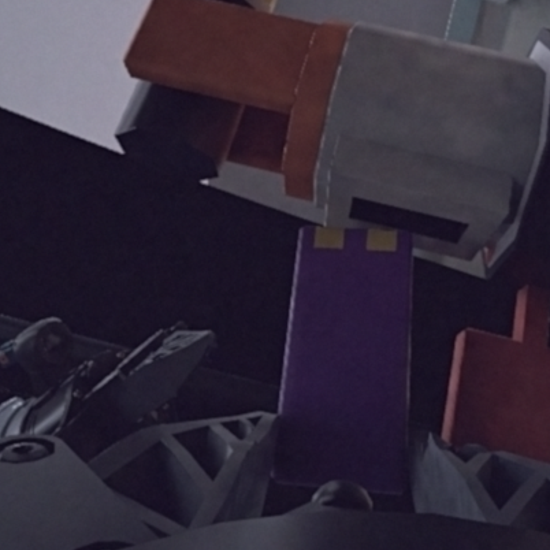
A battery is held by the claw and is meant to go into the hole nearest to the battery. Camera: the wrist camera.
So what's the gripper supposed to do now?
Tilt the battery's tail end 9° left, pivoting on its leading end. Turn it 8° clockwise, as seen from its tail end. Move the battery 10 mm right and 2 mm towards the camera. Then push it straight in.
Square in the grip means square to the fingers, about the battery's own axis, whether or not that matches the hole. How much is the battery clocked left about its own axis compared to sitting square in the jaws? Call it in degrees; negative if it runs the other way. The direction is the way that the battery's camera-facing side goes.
8
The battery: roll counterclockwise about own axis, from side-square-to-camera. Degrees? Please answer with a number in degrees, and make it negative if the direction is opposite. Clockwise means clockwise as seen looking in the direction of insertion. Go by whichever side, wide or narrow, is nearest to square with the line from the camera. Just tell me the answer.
5
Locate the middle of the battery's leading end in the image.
(357, 236)
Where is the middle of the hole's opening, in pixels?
(406, 221)
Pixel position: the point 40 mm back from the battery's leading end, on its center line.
(343, 435)
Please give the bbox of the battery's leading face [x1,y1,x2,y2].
[300, 223, 413, 248]
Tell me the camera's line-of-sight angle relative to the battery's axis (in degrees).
69°
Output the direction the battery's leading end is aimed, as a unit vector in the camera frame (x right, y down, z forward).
[0.08, -0.88, 0.47]
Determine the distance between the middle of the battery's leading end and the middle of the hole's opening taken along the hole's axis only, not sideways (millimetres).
5 mm
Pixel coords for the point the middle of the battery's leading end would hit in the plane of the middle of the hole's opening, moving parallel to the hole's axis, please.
(363, 215)
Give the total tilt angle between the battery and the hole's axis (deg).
9°
